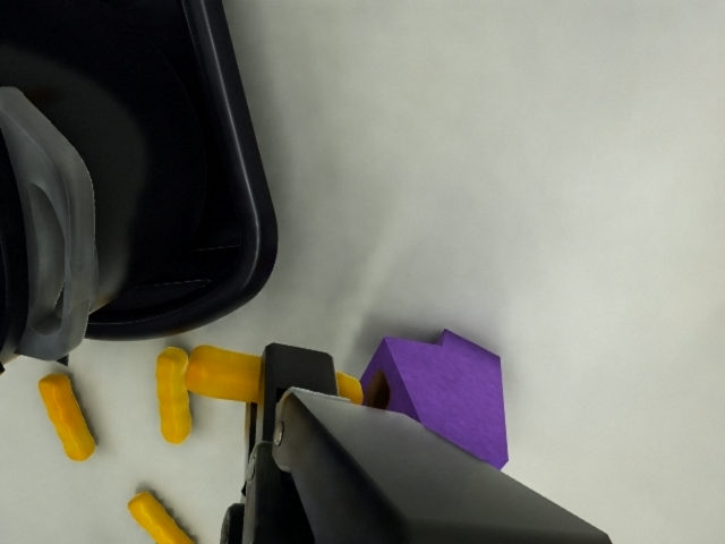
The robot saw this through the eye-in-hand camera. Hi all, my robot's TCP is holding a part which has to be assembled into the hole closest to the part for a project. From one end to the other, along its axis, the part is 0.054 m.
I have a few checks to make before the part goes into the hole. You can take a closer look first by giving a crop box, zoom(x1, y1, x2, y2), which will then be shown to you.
zoom(160, 250, 450, 540)
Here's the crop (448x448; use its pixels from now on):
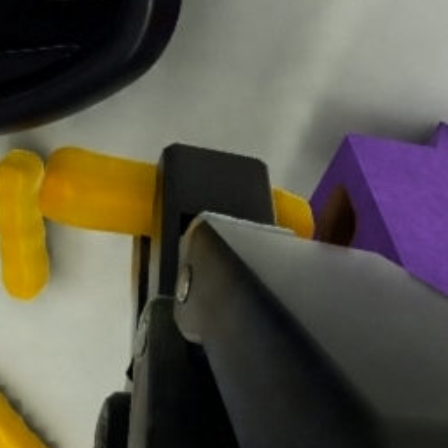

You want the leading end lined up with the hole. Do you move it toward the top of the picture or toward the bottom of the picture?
up

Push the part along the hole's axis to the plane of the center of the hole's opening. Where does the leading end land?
[349, 236]

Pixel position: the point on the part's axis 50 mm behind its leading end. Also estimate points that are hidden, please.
[63, 183]

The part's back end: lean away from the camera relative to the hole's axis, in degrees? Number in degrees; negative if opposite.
+5

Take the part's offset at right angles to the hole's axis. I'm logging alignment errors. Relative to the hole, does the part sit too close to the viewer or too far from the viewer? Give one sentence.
It sits too close to the viewer.

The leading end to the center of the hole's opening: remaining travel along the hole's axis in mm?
10.3 mm

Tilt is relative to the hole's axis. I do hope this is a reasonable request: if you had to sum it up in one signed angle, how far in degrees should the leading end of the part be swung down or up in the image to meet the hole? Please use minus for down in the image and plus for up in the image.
+5°

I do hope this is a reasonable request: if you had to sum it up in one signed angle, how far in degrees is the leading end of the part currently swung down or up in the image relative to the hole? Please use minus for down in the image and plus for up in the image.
-5°

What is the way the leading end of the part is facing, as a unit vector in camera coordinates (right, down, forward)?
[0.91, 0.27, 0.33]

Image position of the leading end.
[307, 231]

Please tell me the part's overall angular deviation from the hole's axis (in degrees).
7 degrees
